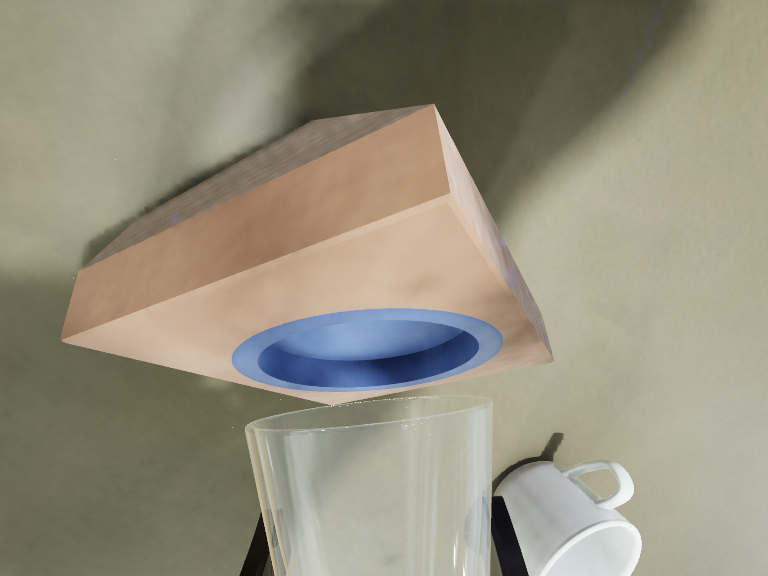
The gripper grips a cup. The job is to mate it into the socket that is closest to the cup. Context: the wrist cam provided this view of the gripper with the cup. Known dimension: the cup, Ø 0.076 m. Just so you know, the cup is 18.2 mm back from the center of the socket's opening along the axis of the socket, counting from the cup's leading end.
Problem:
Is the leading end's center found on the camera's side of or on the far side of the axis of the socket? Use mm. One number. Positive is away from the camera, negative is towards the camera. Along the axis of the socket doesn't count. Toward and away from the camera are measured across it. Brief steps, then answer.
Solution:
Leading end at [370, 409], socket at [370, 361]
Gap along the axis ≈ 18.2 mm
Pushed straight in, it lands at [366, 354]
Its miss has a component of 7.2 px towards the camera
Scale that way ≈ 0.85 px/mm
Offset = 7.2 / 0.85 = 8.5 mm
Final answer: -8.5
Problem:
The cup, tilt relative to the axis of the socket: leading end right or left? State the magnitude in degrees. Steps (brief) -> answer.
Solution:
Leading end at [370, 409]
30 mm back along its center line: [379, 510]
If it were straight, that would be at [377, 515]
The difference has a component of 2.6 px right
At about 3.38 px/mm, that's 2.6 / 3.38 = 0.8 mm
Its tail end leans asin(0.8 / 30) = 2° that way, so its leading end points left
Final answer: 2° left
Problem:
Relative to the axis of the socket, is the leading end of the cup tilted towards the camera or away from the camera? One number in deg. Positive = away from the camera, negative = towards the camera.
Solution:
-15
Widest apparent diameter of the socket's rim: 222 px
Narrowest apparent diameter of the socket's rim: 66 px
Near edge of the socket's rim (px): [367, 320]
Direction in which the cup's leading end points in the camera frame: [-0.10, -0.98, 0.19]
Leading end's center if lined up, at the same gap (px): [373, 413]
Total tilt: 15°
